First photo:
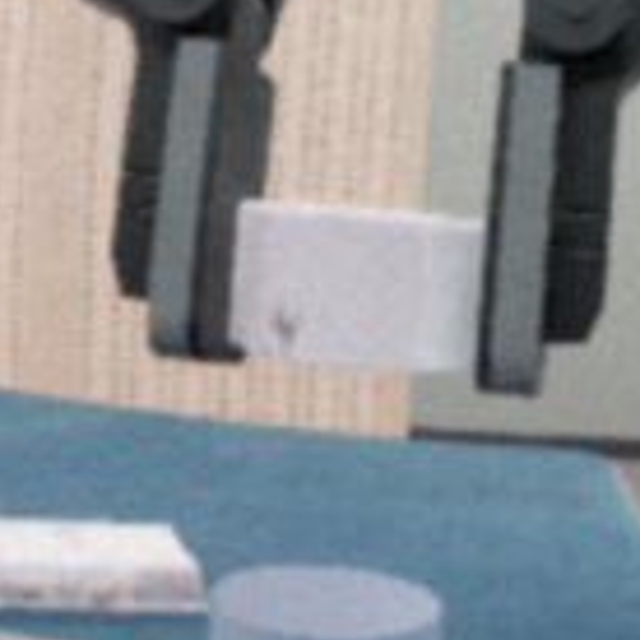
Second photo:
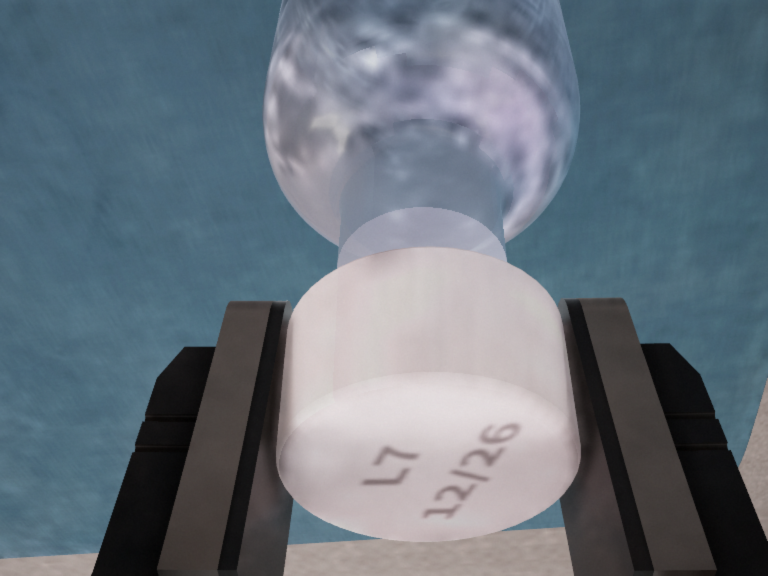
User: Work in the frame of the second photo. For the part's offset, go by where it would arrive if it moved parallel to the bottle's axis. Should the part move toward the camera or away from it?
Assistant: away
